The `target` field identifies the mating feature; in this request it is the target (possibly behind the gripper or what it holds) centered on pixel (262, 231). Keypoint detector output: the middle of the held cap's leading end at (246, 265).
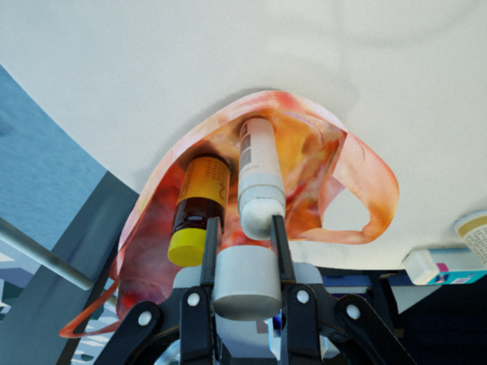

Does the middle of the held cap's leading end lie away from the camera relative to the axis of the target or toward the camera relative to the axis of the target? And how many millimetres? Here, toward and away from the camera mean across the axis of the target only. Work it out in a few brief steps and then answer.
Leading end at (246, 265), target at (262, 231)
Gap along the axis ≈ 22.1 mm
Pushed straight on, it lands at (246, 229)
Its miss has a component of 2.4 px toward the camera
Scale that way ≈ 0.93 px/mm
Offset = 2.4 / 0.93 = 2.6 mm
=> toward, 2.6 mm
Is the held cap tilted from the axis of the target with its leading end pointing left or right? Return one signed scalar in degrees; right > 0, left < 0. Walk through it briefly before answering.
Leading end at (246, 265)
20 mm back along its center line: (247, 308)
If it were straight, that would be at (246, 308)
The difference has a component of 0.2 px right
At about 2.17 px/mm, that's 0.2 / 2.17 = 0.1 mm
Its tail end leans asin(0.1 / 20) = 0° that way
=> 0
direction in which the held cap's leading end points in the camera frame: [0.00, -0.71, 0.70]
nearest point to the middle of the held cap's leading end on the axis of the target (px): (265, 267)
